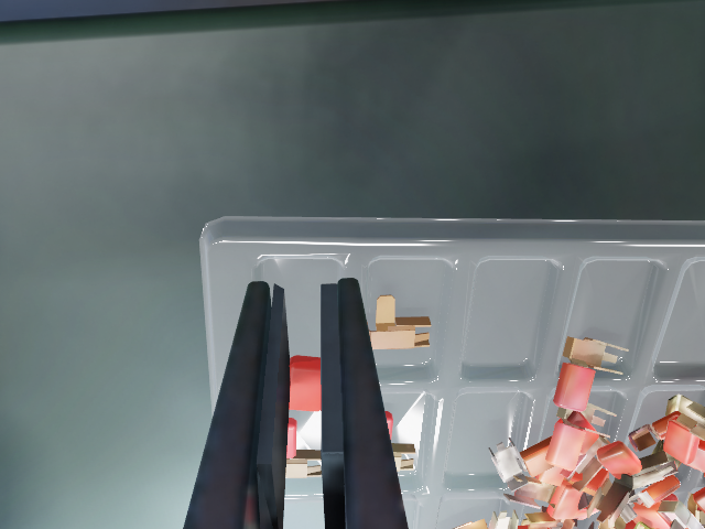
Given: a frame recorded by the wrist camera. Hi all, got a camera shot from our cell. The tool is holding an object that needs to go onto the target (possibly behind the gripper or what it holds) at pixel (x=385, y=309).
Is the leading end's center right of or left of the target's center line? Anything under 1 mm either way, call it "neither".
Left

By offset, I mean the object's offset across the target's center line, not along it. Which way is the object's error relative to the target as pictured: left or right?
Left

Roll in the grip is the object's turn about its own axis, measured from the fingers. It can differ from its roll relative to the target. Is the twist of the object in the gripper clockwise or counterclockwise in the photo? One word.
clockwise

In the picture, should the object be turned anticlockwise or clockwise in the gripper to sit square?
anticlockwise

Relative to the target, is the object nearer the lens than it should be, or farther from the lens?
Nearer

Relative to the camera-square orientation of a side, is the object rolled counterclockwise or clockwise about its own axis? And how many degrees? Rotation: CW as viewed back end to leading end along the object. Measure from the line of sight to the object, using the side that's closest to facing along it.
Clockwise, 6°

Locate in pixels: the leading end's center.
[306, 375]

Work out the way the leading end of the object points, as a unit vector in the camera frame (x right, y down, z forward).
[-0.04, -0.53, 0.85]

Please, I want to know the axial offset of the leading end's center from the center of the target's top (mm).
27 mm

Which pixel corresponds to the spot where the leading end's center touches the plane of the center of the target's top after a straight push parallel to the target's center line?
[305, 299]
